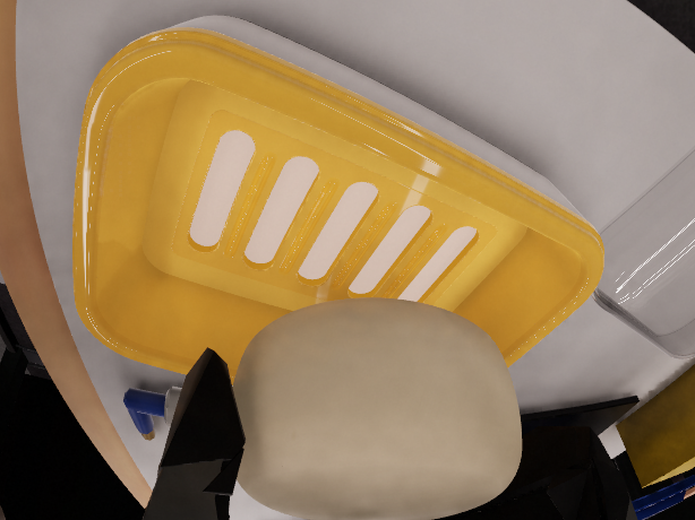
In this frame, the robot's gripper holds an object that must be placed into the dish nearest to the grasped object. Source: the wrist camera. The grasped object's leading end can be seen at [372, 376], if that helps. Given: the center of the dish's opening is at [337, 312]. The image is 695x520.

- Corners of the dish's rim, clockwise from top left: [120, 50], [610, 269], [440, 413], [91, 340]
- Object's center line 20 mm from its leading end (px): [374, 449]
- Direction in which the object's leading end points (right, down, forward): [-0.10, -0.67, 0.73]
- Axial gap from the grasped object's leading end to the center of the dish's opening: 9.0 mm
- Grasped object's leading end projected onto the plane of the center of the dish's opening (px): [368, 347]
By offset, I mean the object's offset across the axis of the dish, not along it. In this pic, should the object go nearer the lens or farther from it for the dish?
Nearer
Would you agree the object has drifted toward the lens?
No
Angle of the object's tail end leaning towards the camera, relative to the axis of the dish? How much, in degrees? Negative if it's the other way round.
1
